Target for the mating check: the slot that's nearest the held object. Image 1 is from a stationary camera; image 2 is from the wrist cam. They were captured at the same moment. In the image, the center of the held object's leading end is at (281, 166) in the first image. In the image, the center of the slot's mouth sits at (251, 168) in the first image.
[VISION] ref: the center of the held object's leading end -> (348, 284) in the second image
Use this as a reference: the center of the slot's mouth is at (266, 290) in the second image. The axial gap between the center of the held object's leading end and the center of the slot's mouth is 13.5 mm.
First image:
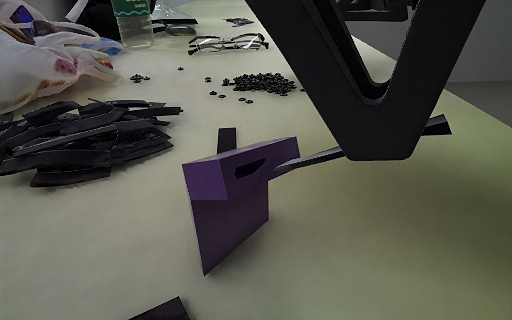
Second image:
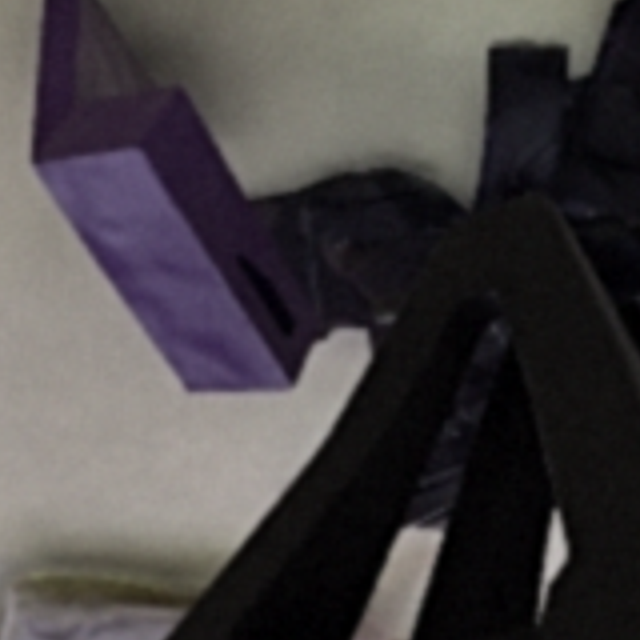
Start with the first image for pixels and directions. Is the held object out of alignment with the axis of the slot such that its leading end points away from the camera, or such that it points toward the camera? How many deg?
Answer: Toward, 5°
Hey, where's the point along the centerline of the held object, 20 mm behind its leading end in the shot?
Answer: (339, 151)
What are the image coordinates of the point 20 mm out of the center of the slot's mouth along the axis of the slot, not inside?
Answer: (298, 163)
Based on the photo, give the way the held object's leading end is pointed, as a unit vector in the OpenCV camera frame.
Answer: [-0.78, 0.24, 0.58]
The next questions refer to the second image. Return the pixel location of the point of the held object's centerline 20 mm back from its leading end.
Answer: (464, 275)
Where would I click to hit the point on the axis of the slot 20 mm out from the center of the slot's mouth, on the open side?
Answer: (387, 281)
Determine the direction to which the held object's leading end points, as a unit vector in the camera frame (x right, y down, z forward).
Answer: [-0.83, 0.14, 0.55]
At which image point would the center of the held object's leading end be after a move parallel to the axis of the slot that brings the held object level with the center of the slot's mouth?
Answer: (268, 290)
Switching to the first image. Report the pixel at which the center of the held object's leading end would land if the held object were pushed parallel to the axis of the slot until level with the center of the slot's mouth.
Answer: (251, 169)
